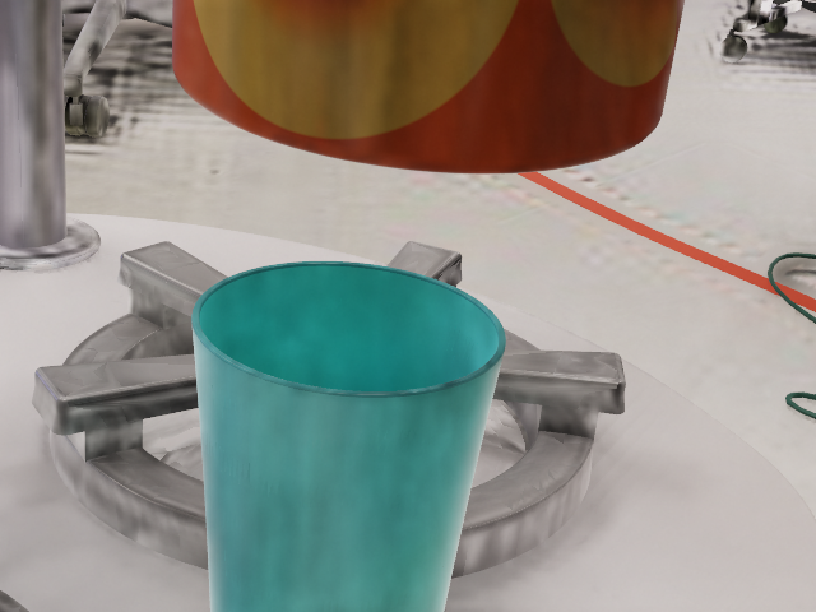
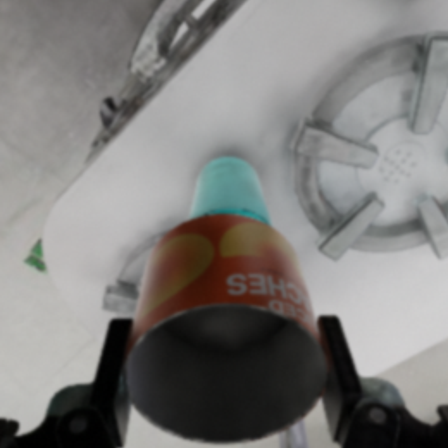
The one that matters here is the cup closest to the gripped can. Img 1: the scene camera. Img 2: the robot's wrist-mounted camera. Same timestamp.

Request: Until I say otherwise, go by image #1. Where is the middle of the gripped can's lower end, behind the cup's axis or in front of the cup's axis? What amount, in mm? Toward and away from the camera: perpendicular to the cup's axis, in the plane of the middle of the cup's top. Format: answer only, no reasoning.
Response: In front, 11.6 mm
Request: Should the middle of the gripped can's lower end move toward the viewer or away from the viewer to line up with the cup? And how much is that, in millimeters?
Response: Away, 11.6 mm
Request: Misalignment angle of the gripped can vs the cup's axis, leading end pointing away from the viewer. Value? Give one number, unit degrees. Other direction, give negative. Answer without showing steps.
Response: 4
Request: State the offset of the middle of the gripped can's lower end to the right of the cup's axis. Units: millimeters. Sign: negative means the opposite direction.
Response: 6.6
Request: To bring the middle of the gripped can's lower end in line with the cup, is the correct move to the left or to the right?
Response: Left
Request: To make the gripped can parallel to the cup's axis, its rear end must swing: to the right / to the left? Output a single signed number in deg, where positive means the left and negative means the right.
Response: 0
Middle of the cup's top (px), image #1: [350, 319]
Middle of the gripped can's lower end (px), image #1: [418, 83]
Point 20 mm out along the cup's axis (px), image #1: [360, 198]
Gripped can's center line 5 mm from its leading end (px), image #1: [421, 47]
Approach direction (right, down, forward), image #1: [-0.09, 0.91, 0.40]
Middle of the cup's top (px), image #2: [230, 250]
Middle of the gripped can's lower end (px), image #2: [223, 282]
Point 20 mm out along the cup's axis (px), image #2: [231, 275]
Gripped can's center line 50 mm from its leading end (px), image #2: [226, 371]
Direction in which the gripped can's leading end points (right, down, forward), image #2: [-0.05, -0.60, 0.80]
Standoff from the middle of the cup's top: 41.0 mm
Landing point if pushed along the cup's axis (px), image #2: [223, 228]
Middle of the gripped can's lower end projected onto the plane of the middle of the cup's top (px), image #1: [391, 356]
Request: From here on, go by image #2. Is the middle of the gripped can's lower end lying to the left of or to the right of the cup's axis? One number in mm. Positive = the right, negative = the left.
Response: -3.4
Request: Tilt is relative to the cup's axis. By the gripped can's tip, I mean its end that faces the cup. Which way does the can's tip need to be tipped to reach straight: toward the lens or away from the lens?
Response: Toward the lens, by 4°.
